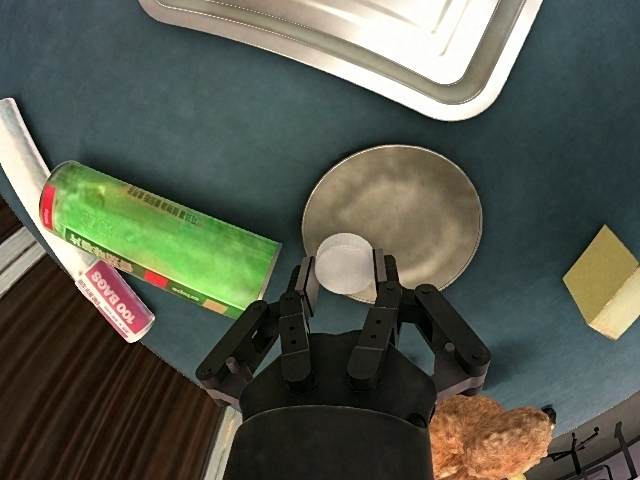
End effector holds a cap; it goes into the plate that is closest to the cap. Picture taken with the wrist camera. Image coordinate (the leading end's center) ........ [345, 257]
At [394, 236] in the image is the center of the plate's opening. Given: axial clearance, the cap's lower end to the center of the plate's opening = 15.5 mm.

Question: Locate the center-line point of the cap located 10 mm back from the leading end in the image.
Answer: [344, 266]
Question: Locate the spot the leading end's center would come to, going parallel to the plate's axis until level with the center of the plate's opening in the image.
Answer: [346, 245]
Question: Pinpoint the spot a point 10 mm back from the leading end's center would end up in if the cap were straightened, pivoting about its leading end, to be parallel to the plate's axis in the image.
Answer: [345, 266]
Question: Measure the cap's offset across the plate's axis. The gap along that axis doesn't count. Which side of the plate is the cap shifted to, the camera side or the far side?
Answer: The far side, 5.0 mm.
